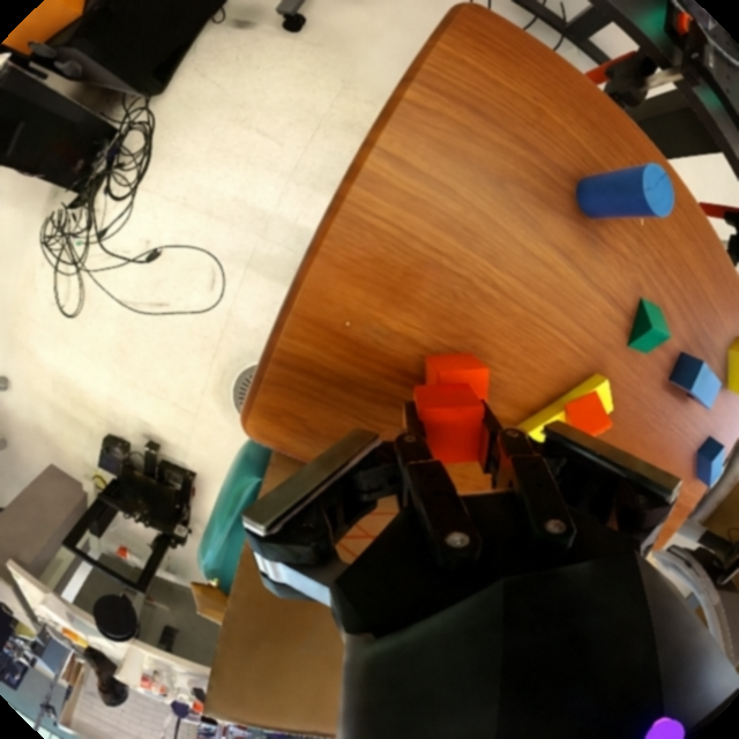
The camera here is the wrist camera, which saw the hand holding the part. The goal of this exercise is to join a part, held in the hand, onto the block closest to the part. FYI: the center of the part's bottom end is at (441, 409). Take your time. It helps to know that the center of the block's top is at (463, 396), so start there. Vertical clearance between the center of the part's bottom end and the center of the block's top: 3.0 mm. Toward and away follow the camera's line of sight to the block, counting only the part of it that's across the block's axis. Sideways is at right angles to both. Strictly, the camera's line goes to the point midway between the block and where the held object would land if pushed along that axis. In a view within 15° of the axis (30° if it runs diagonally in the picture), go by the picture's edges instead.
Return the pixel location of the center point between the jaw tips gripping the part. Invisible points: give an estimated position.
(443, 417)
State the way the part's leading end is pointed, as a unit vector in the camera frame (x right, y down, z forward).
[0.04, -0.30, 0.95]
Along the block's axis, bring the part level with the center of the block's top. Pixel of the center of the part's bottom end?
(439, 407)
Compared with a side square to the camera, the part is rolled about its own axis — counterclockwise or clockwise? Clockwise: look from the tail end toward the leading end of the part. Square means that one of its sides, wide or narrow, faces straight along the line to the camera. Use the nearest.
Clockwise
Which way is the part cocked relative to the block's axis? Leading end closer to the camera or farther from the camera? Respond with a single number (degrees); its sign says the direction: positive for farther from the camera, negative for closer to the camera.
5
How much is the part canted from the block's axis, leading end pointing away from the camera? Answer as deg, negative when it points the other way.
5
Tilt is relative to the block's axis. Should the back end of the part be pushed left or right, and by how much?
Right, 4°
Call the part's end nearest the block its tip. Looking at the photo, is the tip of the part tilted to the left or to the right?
To the right.
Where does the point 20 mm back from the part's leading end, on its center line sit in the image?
(447, 426)
